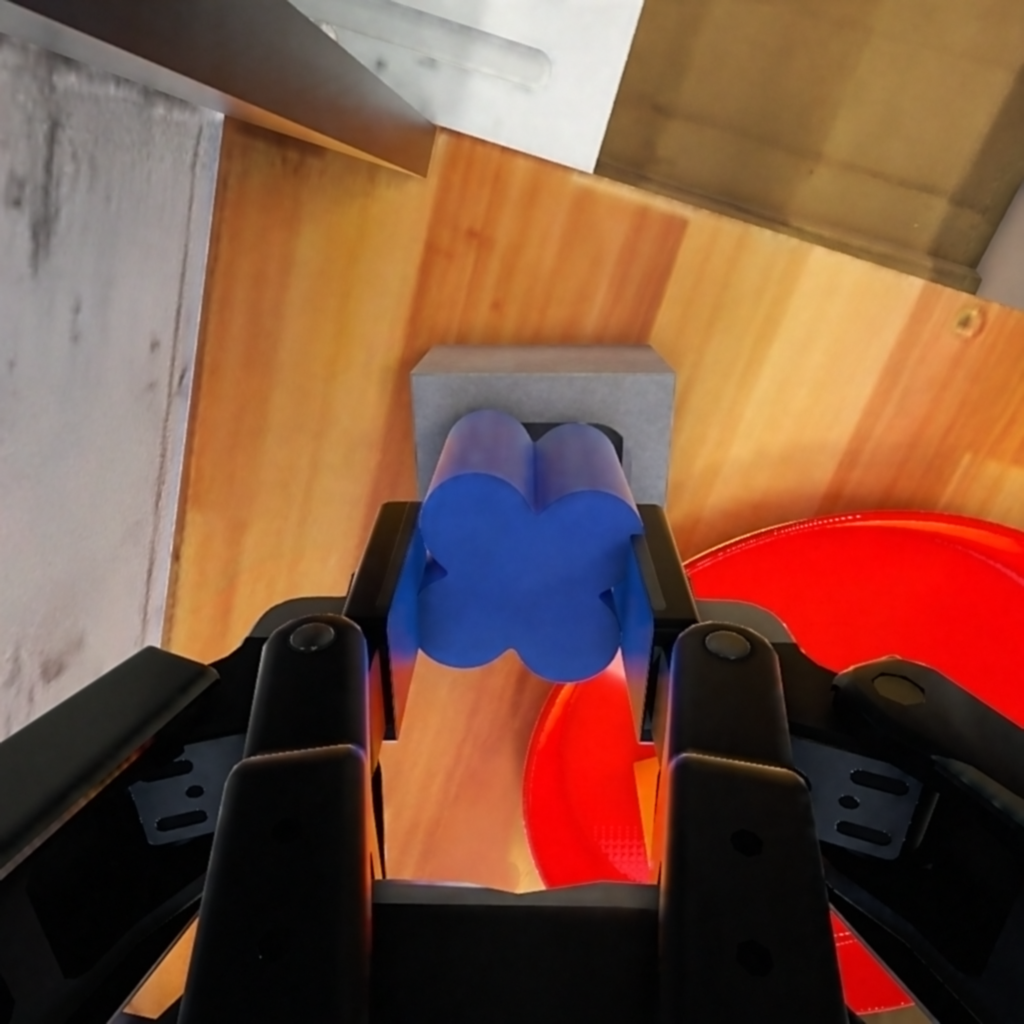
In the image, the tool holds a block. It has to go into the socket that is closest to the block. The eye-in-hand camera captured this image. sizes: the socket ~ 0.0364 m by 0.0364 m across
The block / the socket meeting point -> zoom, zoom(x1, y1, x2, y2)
zoom(330, 270, 700, 640)
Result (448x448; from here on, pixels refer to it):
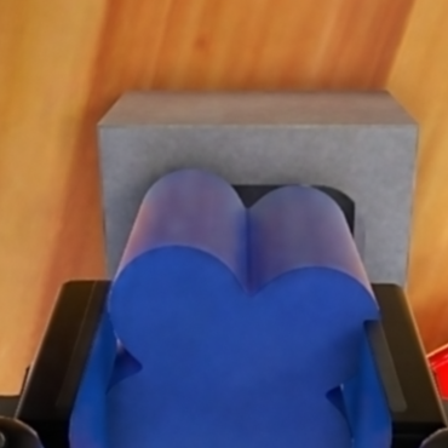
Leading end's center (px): [235, 275]
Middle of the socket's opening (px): [261, 282]
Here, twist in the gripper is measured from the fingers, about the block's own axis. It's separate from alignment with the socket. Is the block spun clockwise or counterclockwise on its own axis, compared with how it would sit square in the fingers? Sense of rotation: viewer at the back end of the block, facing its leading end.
Clockwise
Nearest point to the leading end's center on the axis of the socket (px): [262, 292]
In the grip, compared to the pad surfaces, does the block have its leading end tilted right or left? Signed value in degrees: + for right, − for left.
0
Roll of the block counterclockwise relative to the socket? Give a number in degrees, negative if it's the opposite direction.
-9
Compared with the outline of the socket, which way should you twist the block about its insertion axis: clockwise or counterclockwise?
Twist it counterclockwise.
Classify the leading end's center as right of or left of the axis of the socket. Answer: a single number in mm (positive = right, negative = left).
-4.7
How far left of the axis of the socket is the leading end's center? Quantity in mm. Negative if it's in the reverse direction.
4.7
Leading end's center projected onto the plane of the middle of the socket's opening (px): [235, 266]
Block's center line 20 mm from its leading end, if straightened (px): [233, 321]
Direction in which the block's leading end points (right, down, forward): [0.02, -0.38, 0.92]
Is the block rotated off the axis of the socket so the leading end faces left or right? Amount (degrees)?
1° left
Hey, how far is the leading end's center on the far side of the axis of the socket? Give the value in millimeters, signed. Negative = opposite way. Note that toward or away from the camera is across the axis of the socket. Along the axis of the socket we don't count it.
-3.0
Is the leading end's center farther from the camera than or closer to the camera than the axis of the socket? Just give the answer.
Closer
